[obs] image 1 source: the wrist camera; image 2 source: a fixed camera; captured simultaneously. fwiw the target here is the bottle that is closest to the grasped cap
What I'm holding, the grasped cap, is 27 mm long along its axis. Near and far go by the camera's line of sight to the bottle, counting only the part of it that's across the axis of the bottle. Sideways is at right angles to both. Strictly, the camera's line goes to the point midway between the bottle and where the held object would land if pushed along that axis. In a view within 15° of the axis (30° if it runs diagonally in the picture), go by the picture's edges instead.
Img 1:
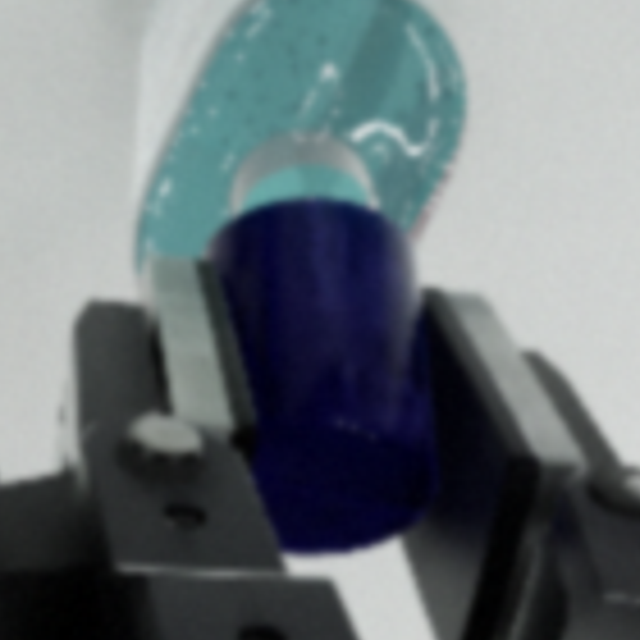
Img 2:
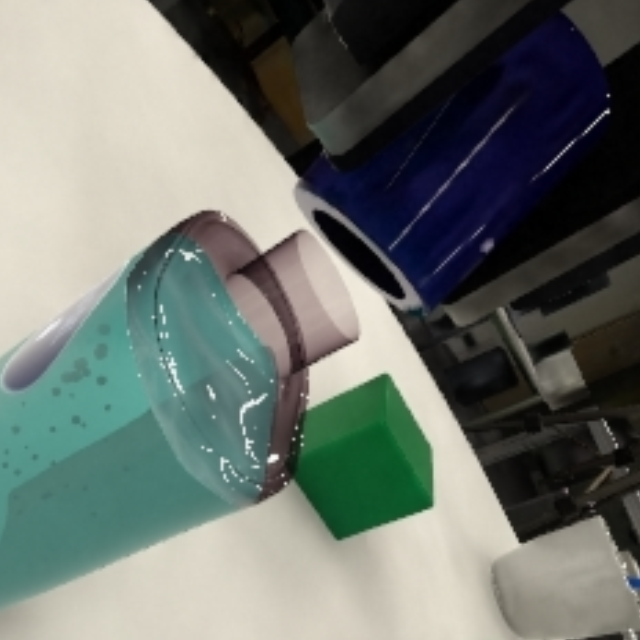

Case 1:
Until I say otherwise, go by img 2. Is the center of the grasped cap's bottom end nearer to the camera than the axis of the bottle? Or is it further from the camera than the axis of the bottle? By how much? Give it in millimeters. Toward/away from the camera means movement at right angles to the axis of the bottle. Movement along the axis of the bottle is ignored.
1.4 mm further

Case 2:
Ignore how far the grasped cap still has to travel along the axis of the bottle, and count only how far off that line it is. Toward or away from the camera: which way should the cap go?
Toward the camera

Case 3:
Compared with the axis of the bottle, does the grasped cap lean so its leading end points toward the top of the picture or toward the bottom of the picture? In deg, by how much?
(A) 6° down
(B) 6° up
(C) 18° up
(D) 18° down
D

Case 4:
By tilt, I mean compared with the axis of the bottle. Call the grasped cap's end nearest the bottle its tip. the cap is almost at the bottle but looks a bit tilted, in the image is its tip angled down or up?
its tip is angled down.

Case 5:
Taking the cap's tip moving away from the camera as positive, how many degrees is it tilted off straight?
-22°

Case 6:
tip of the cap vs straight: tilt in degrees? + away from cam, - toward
-22°

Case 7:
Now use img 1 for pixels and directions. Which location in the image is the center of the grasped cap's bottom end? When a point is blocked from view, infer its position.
(308, 268)

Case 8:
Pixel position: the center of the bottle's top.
(299, 198)

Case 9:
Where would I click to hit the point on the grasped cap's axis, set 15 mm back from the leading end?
(311, 391)

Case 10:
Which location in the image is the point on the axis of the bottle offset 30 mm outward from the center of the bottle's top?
(320, 313)

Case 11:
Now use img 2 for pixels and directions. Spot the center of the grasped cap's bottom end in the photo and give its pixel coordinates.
(358, 255)

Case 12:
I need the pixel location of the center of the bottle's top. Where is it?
(260, 325)

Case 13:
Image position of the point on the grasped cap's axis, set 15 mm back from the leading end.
(449, 155)

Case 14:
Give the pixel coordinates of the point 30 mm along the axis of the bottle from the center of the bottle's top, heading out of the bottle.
(488, 194)

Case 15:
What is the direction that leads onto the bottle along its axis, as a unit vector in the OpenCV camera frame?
[-0.80, 0.37, 0.47]

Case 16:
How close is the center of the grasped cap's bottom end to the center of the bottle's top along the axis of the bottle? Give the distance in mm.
14.8 mm

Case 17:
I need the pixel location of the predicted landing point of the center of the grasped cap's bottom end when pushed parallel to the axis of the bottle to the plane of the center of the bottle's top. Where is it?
(258, 314)

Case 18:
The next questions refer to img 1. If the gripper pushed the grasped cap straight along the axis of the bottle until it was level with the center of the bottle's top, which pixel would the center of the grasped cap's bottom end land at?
(299, 215)

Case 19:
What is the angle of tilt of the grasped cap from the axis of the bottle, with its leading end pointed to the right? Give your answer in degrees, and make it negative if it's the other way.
7

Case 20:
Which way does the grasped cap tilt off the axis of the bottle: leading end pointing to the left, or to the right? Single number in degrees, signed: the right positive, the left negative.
7
